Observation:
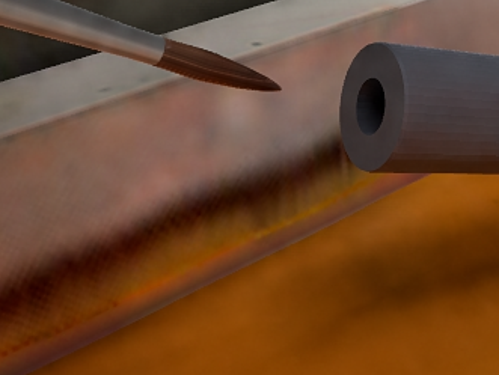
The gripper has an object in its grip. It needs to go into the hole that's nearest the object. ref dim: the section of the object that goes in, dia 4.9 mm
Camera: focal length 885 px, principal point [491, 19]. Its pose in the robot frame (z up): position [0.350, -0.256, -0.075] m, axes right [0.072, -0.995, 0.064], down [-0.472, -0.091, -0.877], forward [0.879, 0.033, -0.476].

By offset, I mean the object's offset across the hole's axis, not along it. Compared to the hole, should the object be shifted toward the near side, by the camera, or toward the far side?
Toward the far side, 4.2 mm.

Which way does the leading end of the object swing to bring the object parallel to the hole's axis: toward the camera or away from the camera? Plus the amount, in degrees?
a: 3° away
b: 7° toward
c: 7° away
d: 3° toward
b

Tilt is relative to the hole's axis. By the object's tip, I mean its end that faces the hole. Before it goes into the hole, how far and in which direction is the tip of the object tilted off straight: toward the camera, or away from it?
7° away from the camera

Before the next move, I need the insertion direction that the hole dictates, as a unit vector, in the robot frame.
[0.53, -0.78, -0.34]

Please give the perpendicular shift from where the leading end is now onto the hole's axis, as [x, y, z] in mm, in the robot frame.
[1.7, 2.6, -3.2]

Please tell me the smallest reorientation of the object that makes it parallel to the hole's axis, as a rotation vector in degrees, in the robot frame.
[-11, -7, -1]
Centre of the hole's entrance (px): [370, 106]
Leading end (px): [280, 89]
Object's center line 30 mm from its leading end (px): [67, 23]
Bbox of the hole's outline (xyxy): [356, 77, 385, 135]
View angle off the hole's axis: 60°
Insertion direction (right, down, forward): [0.79, 0.12, 0.60]
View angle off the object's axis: 59°
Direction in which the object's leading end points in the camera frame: [0.68, 0.31, 0.66]
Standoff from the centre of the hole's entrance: 17.1 mm
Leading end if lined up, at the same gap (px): [267, 99]
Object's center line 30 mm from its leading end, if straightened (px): [47, 72]
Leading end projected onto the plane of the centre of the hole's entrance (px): [384, 96]
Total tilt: 13°
